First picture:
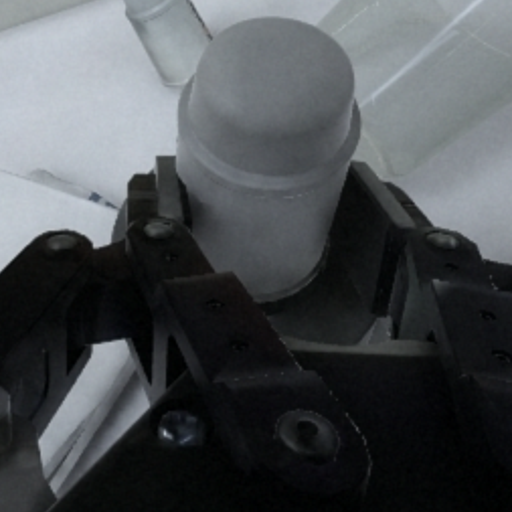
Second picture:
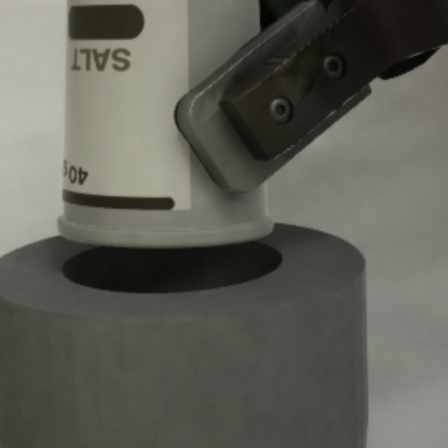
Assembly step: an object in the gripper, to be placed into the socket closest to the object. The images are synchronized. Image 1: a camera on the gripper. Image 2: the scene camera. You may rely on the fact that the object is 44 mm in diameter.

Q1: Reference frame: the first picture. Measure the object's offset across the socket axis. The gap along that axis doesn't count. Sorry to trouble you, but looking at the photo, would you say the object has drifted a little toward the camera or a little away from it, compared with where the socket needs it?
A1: away
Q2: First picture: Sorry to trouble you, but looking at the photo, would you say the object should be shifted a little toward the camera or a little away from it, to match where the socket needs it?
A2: toward
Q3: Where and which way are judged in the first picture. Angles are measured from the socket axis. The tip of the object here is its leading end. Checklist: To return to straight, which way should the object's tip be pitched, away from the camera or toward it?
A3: The tip should be pitched 5° toward the camera.
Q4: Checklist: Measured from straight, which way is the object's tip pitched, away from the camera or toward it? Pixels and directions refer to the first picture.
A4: The tip is pitched 5° away from the camera.
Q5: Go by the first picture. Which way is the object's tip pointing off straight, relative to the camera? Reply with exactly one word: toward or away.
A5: away
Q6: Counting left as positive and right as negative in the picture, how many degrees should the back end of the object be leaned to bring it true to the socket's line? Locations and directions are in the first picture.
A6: 4°
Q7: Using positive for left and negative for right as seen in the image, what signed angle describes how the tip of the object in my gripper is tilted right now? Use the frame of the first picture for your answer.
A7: 4°
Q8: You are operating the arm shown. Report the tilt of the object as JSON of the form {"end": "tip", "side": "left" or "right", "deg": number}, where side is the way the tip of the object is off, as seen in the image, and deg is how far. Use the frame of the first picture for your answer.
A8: {"end": "tip", "side": "left", "deg": 4}
